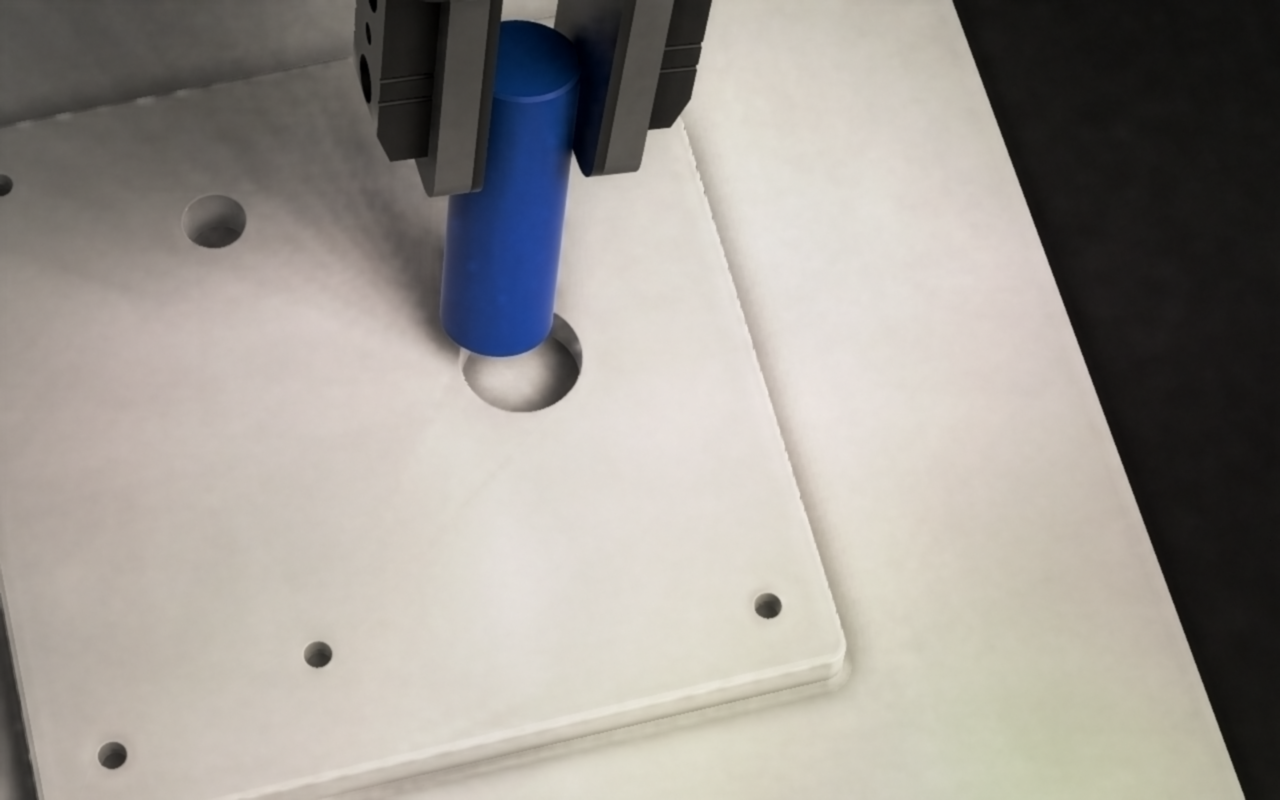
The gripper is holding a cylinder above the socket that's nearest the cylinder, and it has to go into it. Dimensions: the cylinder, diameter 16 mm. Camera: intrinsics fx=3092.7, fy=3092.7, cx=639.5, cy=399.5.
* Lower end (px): (496, 318)
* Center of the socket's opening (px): (520, 357)
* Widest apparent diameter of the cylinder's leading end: 113 px
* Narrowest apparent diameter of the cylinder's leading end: 81 px
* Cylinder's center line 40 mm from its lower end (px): (516, 109)
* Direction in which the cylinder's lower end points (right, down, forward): [-0.10, 0.67, 0.73]
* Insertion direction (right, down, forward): [-0.04, 0.45, 0.89]
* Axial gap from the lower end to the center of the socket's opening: 2.5 mm
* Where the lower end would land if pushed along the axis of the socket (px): (496, 326)

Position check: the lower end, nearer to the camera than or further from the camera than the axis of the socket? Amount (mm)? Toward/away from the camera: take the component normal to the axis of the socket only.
Further, 5.0 mm

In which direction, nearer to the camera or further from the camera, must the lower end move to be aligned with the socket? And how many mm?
Nearer, 5.0 mm

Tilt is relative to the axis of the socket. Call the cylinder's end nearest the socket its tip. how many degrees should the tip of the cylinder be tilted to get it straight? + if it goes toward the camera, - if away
-15°

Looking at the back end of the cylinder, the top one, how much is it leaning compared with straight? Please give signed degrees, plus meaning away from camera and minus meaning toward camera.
+15°

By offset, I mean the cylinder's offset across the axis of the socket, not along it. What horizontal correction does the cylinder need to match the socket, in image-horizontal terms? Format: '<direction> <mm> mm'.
right 3.5 mm

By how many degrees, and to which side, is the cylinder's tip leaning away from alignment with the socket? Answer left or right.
4 degrees, left

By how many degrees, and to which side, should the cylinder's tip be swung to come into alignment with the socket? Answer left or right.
4 degrees, right
